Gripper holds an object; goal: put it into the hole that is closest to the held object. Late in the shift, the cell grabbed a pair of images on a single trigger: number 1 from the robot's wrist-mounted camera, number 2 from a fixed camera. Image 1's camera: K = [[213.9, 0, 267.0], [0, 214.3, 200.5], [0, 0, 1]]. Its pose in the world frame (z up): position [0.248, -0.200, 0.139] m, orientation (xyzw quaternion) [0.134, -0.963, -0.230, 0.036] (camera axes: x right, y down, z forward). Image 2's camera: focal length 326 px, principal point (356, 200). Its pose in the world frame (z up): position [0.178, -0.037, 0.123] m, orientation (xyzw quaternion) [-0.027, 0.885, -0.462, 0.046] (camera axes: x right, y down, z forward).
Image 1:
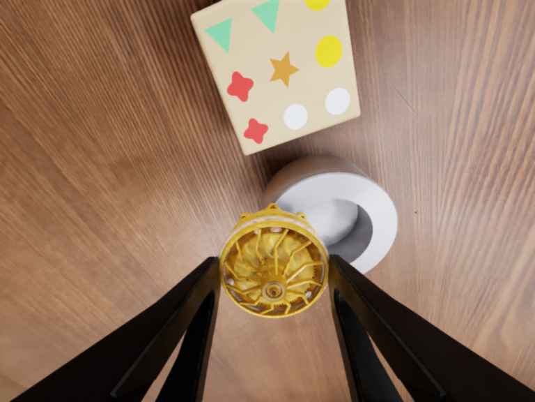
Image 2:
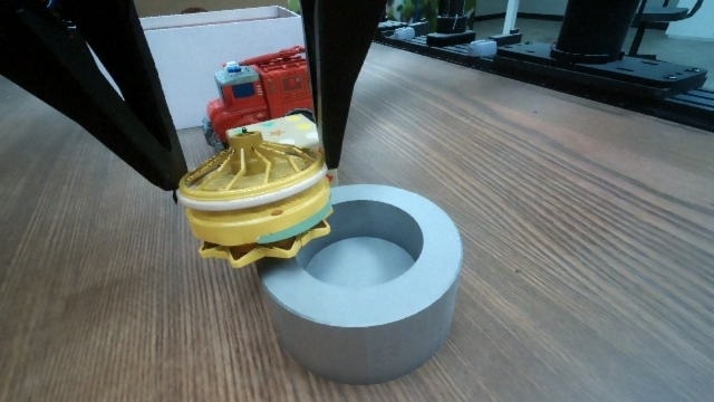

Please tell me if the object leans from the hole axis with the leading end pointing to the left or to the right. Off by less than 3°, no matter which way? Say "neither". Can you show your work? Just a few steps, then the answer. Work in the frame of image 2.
Leading end at (269, 228)
30 mm back along its center line: (249, 151)
If it were straight, that would be at (249, 157)
The difference has a component of 1.7 px to the left
At about 3.1 px/mm, that's 1.7 / 3.1 = 0.5 mm
Its back end leans asin(0.5 / 30) = 1° that way, so its leading end points to the right
So: neither

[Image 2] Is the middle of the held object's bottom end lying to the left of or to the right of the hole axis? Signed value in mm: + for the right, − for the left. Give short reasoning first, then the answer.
Leading end at (269, 228), hole at (358, 236)
Gap along the axis ≈ 10.0 mm
Pushed straight in, it lands at (274, 248)
Its miss has a component of 84.1 px to the left
Scale that way ≈ 2.53 px/mm
Offset = 84.1 / 2.53 = 33.2 mm
So: -33.2

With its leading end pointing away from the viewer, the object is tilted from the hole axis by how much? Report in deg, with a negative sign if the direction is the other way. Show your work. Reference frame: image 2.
If it were straight, the object would be seen about 53° from end-on
It's seen about 64° from end-on
Its back end leans 64 - 53 = 11° away from the viewer, so its leading end points toward the viewer
So: -11
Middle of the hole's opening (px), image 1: (328, 237)
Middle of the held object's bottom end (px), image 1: (272, 246)
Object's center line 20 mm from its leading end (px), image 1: (273, 267)
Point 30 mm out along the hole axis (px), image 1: (344, 276)
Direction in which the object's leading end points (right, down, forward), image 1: [0.01, -0.28, 0.96]
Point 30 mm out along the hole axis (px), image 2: (353, 171)
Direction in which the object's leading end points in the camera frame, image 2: [0.11, 0.90, 0.41]
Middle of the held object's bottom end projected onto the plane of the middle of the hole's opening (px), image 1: (272, 235)

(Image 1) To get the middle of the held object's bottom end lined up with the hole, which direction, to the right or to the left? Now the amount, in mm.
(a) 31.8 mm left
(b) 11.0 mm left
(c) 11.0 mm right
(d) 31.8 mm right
d

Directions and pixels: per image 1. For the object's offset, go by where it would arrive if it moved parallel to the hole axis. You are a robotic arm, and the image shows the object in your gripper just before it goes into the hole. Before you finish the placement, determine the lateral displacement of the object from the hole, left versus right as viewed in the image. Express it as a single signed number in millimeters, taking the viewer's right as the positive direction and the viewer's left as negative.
-31.8 mm
